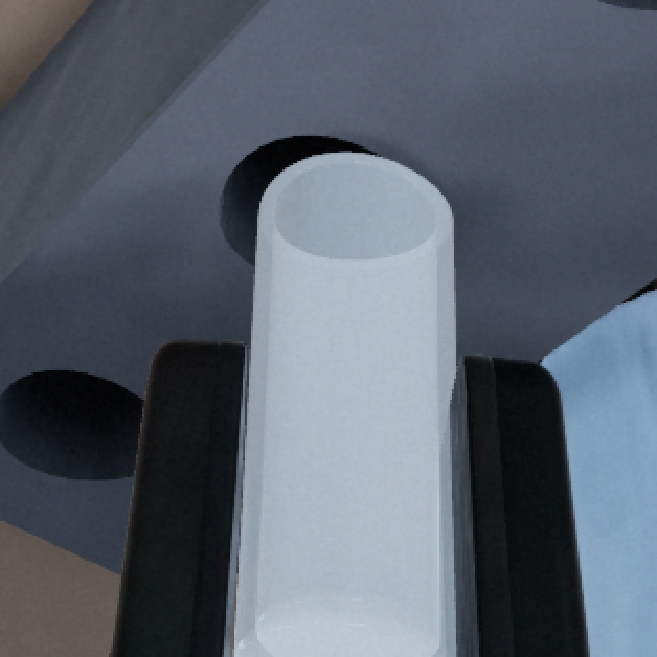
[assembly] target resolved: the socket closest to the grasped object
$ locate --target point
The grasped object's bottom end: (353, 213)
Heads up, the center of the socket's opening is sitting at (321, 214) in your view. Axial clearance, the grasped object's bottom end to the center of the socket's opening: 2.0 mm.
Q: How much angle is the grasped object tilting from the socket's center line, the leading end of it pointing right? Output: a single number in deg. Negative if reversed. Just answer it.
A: -1

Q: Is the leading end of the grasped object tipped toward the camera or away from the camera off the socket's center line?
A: toward

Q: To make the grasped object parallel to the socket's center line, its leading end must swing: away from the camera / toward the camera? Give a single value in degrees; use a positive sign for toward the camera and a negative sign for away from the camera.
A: -7

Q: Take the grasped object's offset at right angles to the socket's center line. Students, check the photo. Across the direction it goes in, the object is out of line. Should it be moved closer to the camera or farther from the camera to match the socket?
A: Farther

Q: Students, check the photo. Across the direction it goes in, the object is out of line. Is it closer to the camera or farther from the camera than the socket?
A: Closer

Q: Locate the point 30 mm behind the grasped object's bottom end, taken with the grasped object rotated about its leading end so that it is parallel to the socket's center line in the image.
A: (338, 573)

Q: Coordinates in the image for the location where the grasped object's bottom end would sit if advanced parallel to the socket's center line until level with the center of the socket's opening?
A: (354, 195)
